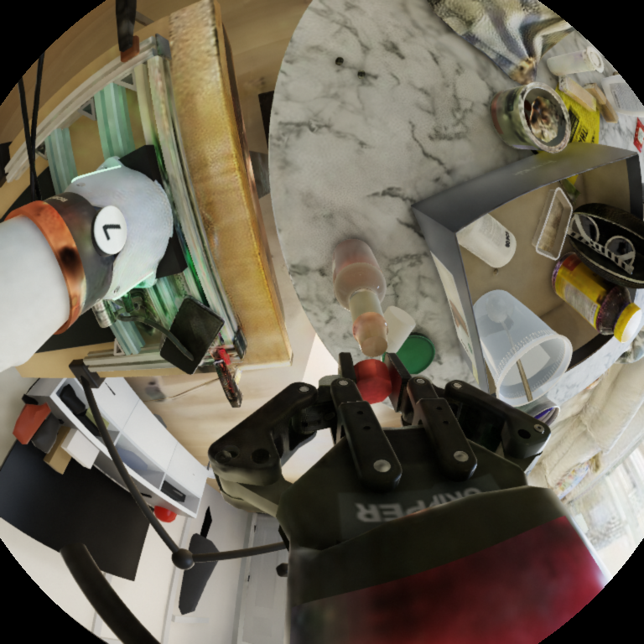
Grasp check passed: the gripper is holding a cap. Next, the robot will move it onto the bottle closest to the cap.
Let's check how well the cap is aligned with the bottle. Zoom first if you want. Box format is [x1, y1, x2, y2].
[320, 310, 420, 410]
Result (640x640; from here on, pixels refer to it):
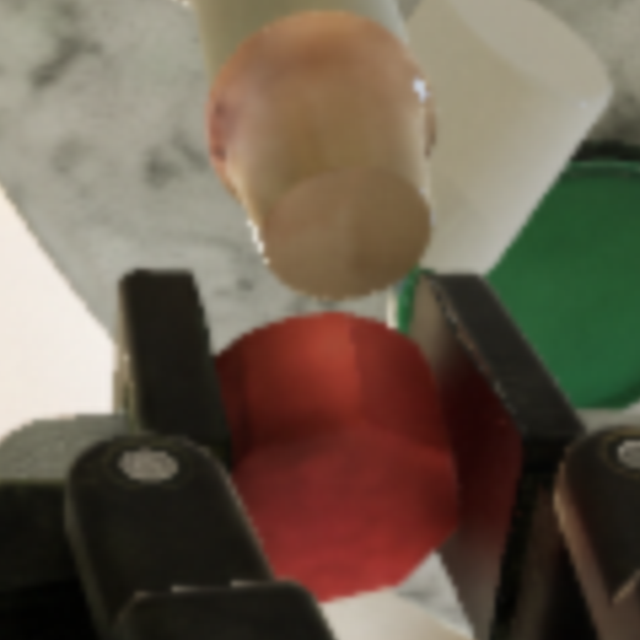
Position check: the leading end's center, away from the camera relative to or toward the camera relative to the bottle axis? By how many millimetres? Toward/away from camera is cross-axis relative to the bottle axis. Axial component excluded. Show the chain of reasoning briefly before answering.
Leading end at (311, 408), bottle at (347, 236)
Gap along the axis ≈ 20.5 mm
Pushed straight on, it lands at (287, 271)
Its miss has a component of 22.3 px away from the camera
Scale that way ≈ 7.34 px/mm
Offset = 22.3 / 7.34 = 3.0 mm
Answer: away, 3.0 mm
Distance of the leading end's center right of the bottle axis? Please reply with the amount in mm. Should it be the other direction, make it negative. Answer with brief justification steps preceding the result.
Leading end at (311, 408), bottle at (347, 236)
Gap along the axis ≈ 20.5 mm
Pushed straight on, it lands at (287, 271)
Its miss has a component of 65.3 px left
Scale that way ≈ 9.61 px/mm
Offset = 65.3 / 9.61 = 6.8 mm
Answer: -6.8
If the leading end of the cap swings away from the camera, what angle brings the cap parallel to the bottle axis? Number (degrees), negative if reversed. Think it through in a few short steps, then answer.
If it were straight, the cap would be seen about 45° from end-on
It's seen about 45° from end-on
Its tail end leans 45 - 45 = 0°
Answer: 0
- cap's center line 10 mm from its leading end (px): (324, 484)
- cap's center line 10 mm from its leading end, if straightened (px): (323, 484)
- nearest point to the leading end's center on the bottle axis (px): (377, 372)
